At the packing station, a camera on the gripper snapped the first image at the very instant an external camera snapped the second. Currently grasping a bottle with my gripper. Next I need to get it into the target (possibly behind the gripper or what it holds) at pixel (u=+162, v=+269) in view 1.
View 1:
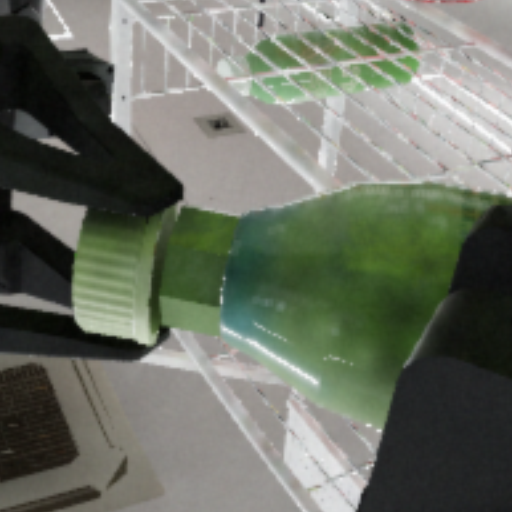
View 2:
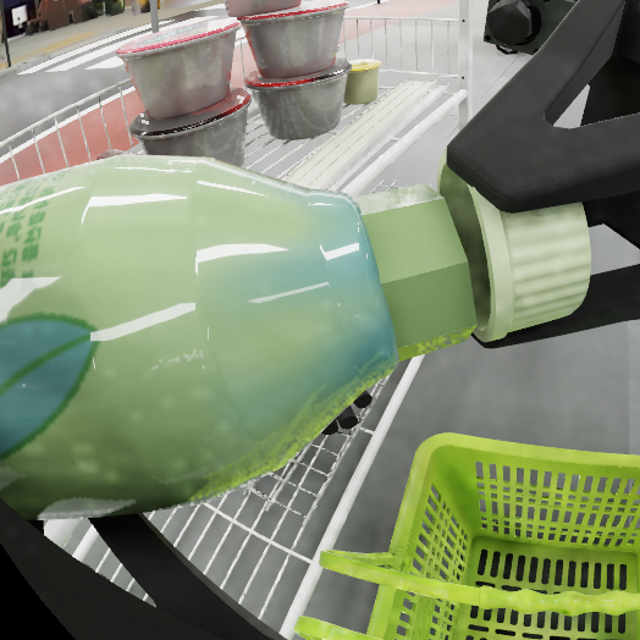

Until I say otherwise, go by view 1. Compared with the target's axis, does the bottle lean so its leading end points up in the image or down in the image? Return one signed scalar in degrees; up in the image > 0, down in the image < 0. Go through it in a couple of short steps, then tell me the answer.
Leading end at [176, 263]
50 mm back along its center line: [412, 306]
If it were straight, that would be at [411, 294]
The difference has a component of 11.5 px down in the image
At about 4.77 px/mm, that's 11.5 / 4.77 = 2.4 mm
Its tail end leans asin(2.4 / 50) = 3° that way, so its leading end points up in the image
Answer: 3
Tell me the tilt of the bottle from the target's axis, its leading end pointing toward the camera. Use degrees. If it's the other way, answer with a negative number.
-4
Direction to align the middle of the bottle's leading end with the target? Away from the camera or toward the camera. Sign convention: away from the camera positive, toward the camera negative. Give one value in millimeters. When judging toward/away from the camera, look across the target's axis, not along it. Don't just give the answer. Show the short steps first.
View 1: leading end at [176, 263], target at [162, 269]
View 2: leading end at [444, 262], target at [462, 246]
Let g be the gap along the axis, d the offset away from view 1's camera, and s the offset downward in view 1
s ≈ -1.7 mm
In view 1 it looks 2.9 mm out along the axis: 0.99 g + 0.16 d = 2.9
In view 2 it looks 2.1 mm across the axis (down is positive): -0.97 d - 0.26 s = 2.1
Solving: g = 3.2 mm, d = -1.7 mm
Answer: 1.7
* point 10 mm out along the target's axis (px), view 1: [208, 276]
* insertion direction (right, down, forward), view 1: [-0.99, -0.13, -0.08]
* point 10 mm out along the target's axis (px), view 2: [402, 257]
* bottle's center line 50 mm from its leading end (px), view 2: [155, 330]
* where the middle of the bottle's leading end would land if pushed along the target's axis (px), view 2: [463, 259]
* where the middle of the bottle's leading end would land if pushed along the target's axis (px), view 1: [161, 261]
